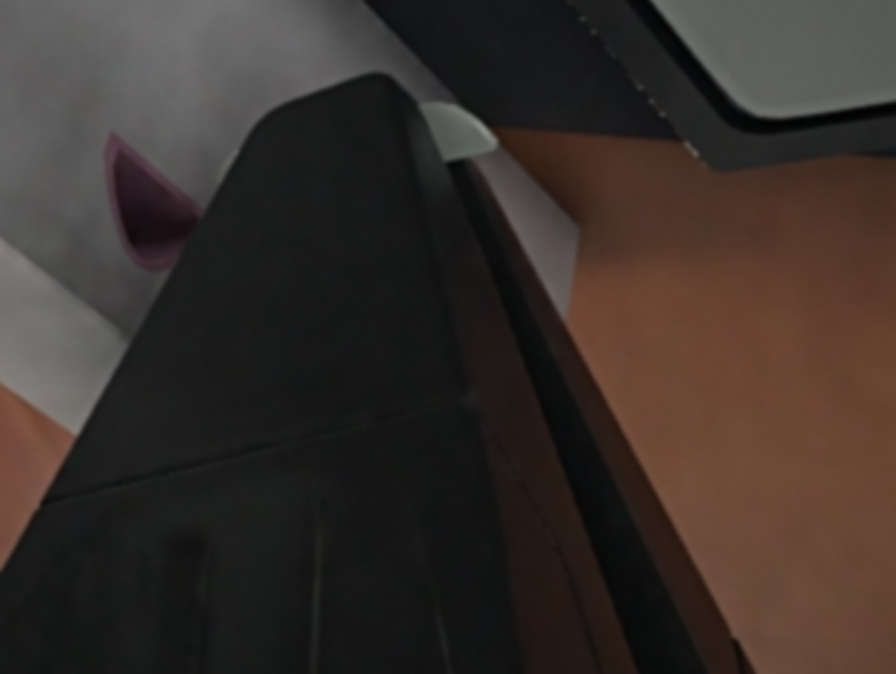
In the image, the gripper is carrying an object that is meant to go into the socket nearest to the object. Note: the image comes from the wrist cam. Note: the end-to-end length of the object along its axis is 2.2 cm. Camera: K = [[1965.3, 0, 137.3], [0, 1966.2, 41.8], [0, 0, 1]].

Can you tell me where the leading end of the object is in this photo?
(223, 182)
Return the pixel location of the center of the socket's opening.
(149, 219)
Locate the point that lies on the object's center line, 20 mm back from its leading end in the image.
(463, 137)
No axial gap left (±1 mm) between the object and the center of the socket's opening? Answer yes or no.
no
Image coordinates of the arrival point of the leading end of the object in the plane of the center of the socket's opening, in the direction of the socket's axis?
(145, 196)
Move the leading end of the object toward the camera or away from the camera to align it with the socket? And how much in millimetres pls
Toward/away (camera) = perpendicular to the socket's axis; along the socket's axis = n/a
0.0 mm
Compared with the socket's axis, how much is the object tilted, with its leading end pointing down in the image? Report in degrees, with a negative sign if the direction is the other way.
+1
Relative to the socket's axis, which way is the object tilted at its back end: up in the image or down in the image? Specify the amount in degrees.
up, 1°
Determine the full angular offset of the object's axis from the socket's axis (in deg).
1°
